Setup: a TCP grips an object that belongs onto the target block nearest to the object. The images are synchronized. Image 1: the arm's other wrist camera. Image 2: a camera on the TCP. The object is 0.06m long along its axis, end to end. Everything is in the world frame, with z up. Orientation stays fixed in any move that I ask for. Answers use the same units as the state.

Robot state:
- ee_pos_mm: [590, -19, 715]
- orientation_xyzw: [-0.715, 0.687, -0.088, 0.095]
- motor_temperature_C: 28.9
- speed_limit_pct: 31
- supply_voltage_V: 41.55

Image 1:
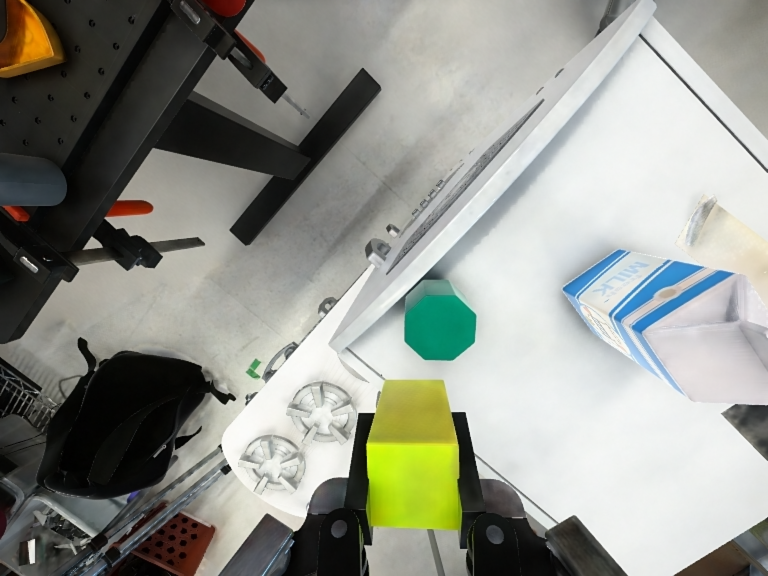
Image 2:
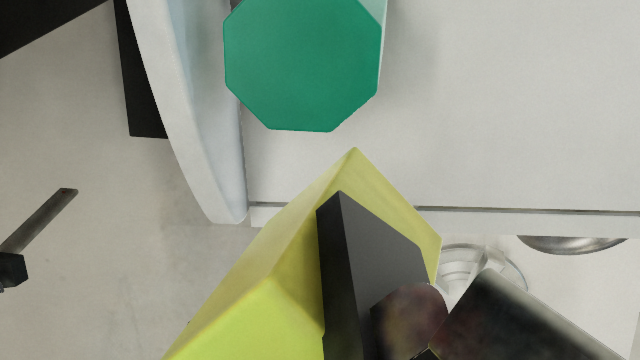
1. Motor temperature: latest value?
28.9 C
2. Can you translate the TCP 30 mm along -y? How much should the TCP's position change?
[0, -30, 0]
